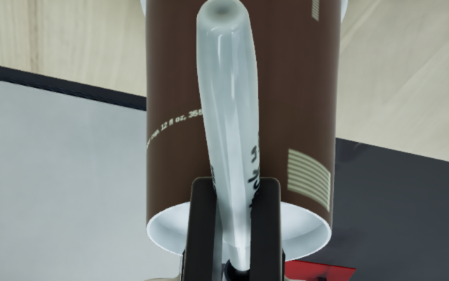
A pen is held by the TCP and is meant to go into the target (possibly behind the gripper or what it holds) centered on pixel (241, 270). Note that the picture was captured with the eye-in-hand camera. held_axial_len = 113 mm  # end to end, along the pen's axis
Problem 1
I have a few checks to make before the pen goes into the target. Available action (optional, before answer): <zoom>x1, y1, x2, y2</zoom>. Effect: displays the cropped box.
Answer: <zoom>180, 181, 280, 281</zoom>
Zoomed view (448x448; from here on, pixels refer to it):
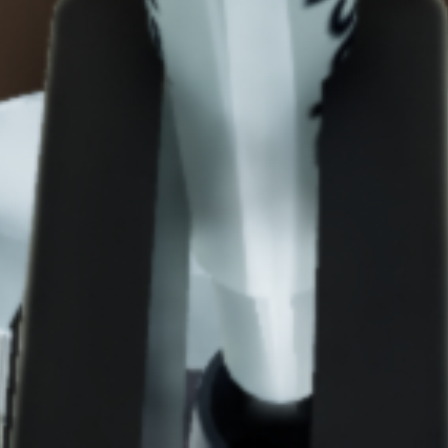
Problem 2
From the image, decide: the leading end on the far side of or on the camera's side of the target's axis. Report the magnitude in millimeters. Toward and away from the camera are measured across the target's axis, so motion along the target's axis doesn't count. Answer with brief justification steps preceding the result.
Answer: Leading end at (281, 344), target at (275, 401)
Gap along the axis ≈ 8.9 mm
Pushed straight in, it lands at (273, 380)
Its miss has a component of 19.6 px away from the camera
Scale that way ≈ 12.42 px/mm
Offset = 19.6 / 12.42 = 1.6 mm
Final answer: far side, 1.6 mm
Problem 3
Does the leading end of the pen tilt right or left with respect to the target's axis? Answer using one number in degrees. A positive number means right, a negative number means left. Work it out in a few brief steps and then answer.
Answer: Leading end at (281, 344)
50 mm back along its center line: (257, 57)
If it were straight, that would be at (342, 59)
The difference has a component of 83.4 px left
At about 17.57 px/mm, that's 83.4 / 17.57 = 4.7 mm
Its back end leans asin(4.7 / 50) = 5° that way, so its leading end points right
Final answer: 5
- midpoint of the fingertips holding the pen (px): (261, 83)
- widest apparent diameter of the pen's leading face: 119 px
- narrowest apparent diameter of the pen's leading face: 114 px
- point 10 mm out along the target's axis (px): (284, 360)
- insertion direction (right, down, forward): [-0.04, 0.52, 0.85]
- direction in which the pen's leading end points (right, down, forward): [0.06, 0.52, 0.85]
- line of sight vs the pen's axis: 19 degrees
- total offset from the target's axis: 1.7 mm
